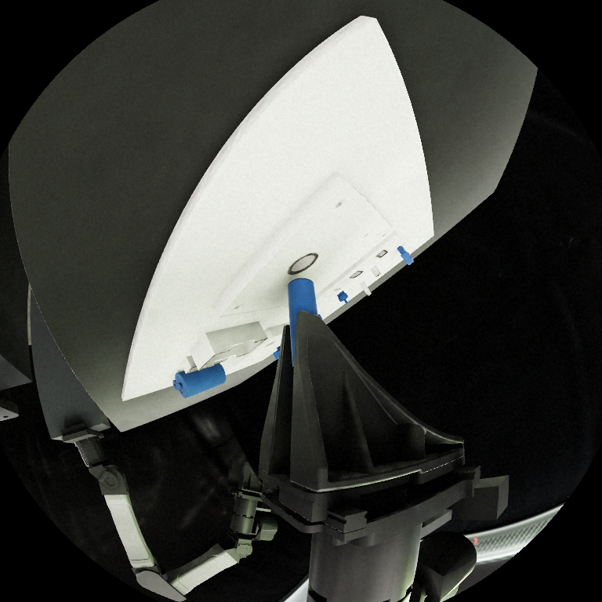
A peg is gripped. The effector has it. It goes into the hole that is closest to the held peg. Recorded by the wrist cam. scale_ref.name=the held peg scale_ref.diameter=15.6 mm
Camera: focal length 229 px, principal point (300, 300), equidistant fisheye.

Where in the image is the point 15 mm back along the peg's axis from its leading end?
(302, 307)
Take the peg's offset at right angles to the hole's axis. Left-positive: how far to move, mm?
-8 mm
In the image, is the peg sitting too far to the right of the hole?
No
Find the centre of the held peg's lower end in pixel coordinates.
(300, 285)
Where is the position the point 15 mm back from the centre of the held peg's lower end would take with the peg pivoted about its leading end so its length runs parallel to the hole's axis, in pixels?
(313, 306)
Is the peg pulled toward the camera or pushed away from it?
pulled
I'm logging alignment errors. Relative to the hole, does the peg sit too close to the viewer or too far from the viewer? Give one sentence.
It sits too close to the viewer.
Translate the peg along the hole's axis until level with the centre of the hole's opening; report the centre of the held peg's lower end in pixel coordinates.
(290, 269)
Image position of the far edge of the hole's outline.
(305, 268)
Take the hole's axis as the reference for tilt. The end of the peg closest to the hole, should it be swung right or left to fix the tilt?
It should be swung left.
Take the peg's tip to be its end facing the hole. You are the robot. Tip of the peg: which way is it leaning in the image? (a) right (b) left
a
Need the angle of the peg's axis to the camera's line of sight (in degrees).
55.8 degrees
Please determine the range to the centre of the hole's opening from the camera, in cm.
14.4 cm
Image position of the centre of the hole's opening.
(303, 264)
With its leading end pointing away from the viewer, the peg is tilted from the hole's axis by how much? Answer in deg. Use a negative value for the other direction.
20.4
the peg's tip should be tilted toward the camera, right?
yes
